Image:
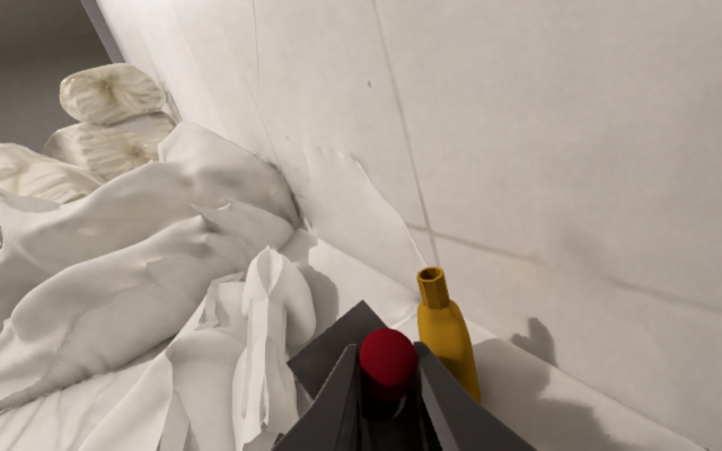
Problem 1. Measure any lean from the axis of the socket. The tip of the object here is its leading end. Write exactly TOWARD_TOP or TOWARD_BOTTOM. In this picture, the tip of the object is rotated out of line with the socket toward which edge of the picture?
TOWARD_TOP

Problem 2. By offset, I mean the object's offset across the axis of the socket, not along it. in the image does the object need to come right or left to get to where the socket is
left

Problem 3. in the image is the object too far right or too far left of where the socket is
too far right

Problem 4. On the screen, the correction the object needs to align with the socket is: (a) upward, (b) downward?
(b) downward
